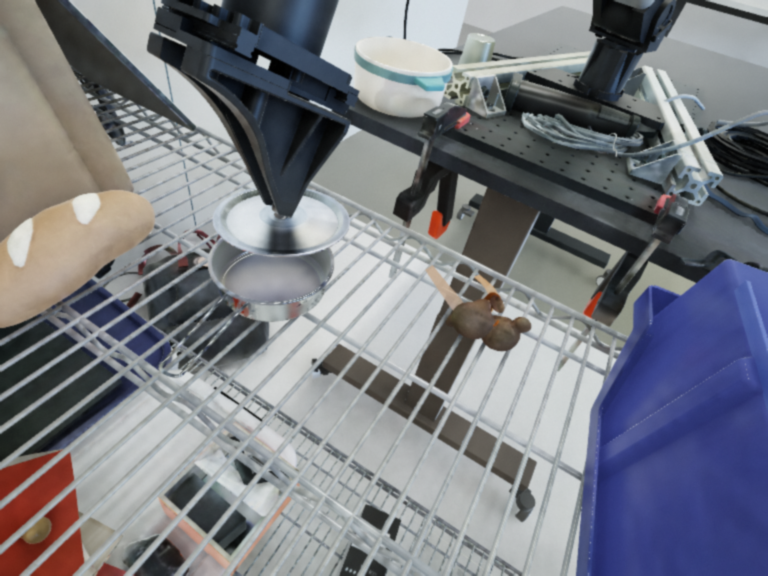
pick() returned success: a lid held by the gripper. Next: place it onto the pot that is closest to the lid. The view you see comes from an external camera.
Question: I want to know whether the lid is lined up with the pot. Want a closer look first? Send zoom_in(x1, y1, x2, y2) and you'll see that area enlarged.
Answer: zoom_in(170, 140, 430, 400)
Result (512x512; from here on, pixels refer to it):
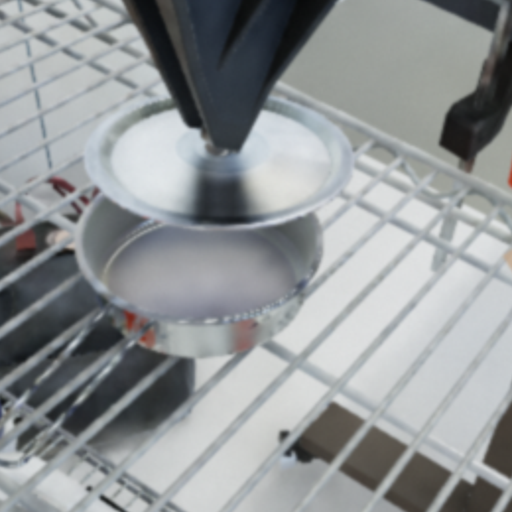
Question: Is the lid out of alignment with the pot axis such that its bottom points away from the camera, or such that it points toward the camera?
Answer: toward
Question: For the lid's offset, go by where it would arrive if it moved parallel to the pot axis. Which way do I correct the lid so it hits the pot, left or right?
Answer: left
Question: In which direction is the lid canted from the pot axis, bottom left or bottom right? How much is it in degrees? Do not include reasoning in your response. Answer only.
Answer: right, 1°
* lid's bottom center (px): (223, 158)
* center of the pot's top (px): (203, 232)
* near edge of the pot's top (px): (203, 323)
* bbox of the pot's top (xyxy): [74, 158, 323, 322]
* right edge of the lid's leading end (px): (334, 159)
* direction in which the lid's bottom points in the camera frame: [-0.13, 0.76, 0.64]
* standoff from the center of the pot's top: 36 mm
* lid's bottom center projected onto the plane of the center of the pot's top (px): (224, 228)
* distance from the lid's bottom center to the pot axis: 9 mm
